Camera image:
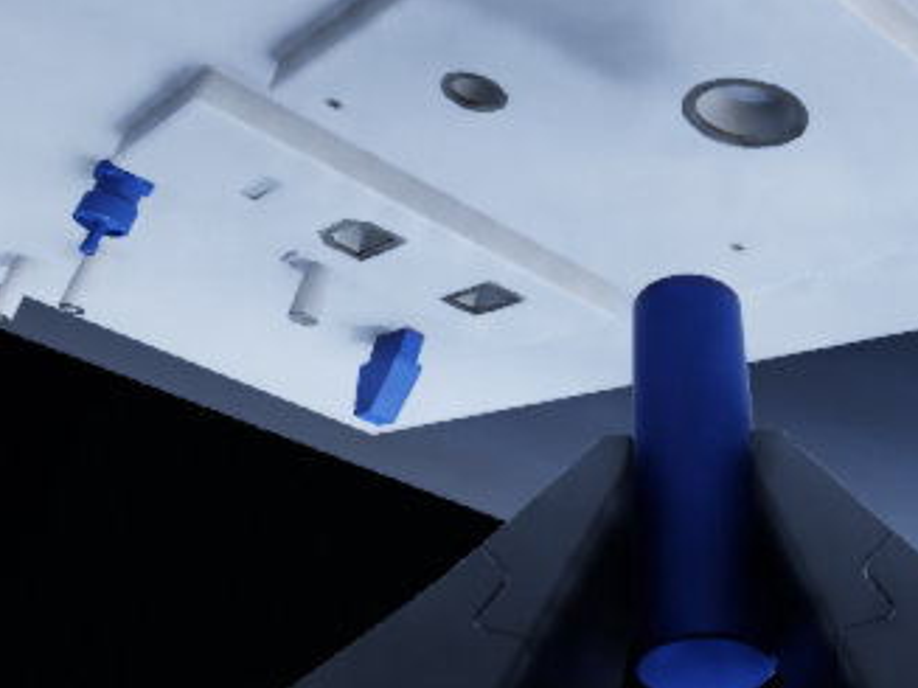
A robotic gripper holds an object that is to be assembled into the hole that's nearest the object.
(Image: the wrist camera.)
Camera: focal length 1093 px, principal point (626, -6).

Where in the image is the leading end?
(686, 307)
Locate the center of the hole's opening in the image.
(744, 114)
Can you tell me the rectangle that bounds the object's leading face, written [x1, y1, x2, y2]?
[632, 271, 740, 341]
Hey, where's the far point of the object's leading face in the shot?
(684, 341)
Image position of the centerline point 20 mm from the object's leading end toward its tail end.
(692, 430)
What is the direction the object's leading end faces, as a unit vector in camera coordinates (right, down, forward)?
[0.00, -0.58, 0.81]
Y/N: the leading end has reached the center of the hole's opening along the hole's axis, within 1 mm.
No
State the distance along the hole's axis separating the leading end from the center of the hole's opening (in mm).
38
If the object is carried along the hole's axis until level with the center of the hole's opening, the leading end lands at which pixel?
(718, 94)
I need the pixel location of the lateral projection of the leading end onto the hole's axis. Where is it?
(717, 325)
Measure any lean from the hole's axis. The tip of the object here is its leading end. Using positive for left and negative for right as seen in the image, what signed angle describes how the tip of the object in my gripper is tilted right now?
10°
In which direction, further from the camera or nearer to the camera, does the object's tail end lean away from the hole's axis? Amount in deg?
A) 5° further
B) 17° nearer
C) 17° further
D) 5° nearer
B
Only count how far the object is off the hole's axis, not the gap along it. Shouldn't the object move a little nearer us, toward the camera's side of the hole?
No
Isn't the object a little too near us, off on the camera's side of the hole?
Yes
